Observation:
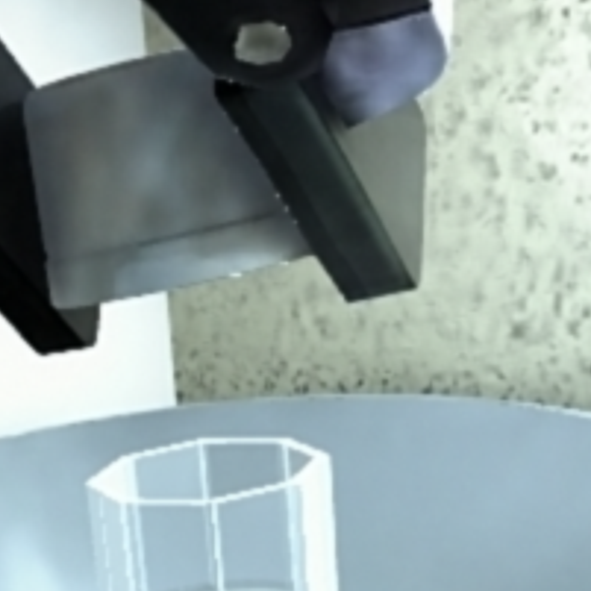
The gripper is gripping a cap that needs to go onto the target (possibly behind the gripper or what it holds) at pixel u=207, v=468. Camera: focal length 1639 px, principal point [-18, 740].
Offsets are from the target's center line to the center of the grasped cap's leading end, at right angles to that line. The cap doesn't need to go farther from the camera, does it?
No, it doesn't.
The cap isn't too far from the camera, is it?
Yes, it is.
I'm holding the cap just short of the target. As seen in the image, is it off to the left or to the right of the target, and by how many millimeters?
To the right, 0.9 mm
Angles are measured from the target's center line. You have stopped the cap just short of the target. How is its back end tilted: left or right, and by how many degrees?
Left, 5°
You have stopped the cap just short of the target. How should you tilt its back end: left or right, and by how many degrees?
Right, 5°
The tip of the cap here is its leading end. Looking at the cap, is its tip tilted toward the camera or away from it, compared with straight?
toward
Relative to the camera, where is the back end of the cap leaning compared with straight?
Away from the camera
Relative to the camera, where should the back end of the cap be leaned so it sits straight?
Toward the camera
